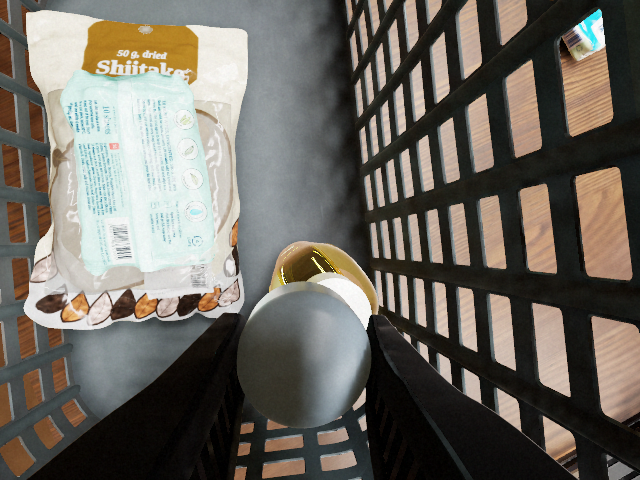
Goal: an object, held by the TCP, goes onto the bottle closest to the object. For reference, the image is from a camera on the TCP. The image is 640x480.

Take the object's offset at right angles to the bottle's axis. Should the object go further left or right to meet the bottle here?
right
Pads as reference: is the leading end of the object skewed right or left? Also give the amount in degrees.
left, 2°
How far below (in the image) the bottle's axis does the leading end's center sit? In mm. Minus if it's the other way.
1.8
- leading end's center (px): [302, 338]
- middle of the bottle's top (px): [334, 316]
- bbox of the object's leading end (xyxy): [245, 281, 358, 394]
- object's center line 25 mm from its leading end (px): [305, 365]
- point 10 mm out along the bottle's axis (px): [338, 322]
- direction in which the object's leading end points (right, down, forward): [-0.08, 0.02, 1.00]
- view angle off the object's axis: 14°
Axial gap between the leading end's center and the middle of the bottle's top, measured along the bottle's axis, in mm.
Unclear when looking along the axis: about 11 to 26 mm. A side view would settle it.
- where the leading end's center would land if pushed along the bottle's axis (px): [300, 321]
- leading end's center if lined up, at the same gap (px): [343, 331]
